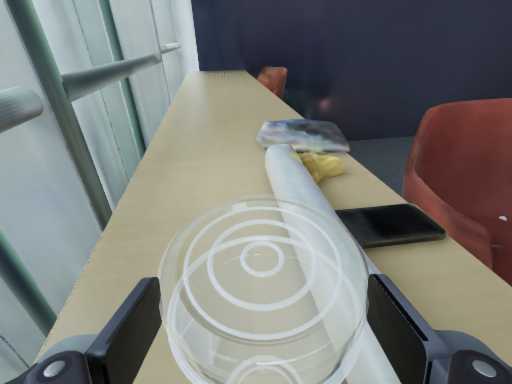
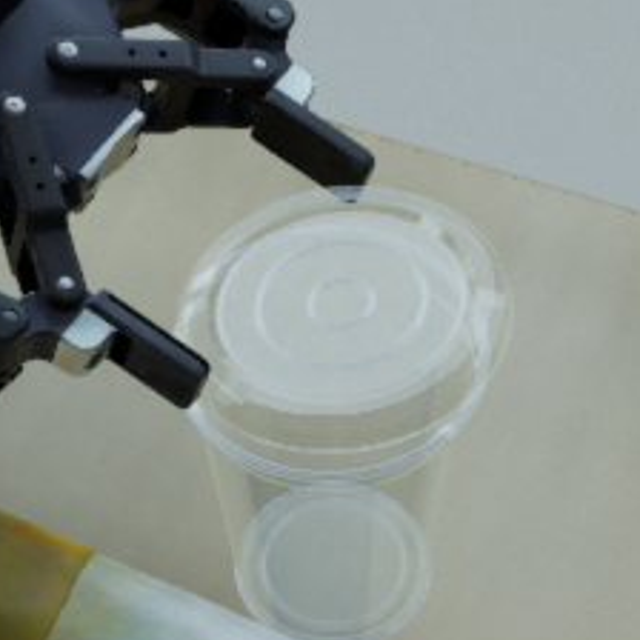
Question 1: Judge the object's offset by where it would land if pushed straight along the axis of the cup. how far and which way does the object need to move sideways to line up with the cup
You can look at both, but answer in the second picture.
4 mm left
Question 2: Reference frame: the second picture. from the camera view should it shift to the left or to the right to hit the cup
to the left
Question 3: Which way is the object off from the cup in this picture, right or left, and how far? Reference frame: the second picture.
Right, 4 mm
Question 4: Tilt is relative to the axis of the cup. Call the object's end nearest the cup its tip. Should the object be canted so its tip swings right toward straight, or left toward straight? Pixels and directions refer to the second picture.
Left
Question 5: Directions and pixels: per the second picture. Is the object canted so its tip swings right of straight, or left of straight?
Right
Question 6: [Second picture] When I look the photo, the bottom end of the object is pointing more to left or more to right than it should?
right
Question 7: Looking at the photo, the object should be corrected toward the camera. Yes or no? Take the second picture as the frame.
No
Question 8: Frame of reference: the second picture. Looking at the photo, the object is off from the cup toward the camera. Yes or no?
Yes
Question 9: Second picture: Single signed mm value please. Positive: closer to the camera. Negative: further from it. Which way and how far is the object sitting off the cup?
2
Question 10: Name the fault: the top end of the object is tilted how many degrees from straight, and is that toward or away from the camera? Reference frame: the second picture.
4 degrees away from the camera
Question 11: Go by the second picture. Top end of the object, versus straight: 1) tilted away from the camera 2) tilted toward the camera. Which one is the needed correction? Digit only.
2
